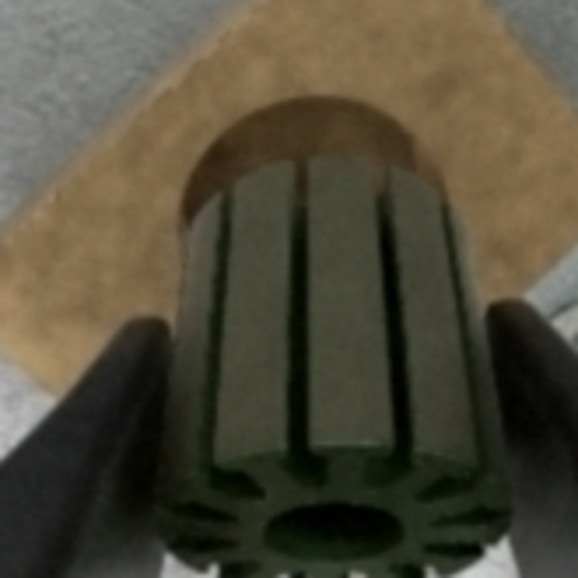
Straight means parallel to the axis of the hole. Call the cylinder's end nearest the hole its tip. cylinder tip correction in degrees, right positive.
-13
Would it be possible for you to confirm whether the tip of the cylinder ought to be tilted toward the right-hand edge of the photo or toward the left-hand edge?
It ought to be tilted toward the left-hand edge.
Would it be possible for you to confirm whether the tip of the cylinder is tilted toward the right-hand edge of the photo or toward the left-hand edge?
It is tilted toward the right-hand edge.
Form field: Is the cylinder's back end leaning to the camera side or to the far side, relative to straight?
The back end leans 24° to the far side.
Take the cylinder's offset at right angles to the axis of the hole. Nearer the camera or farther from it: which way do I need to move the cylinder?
Farther from it.
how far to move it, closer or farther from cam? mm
farther, 1.9 mm
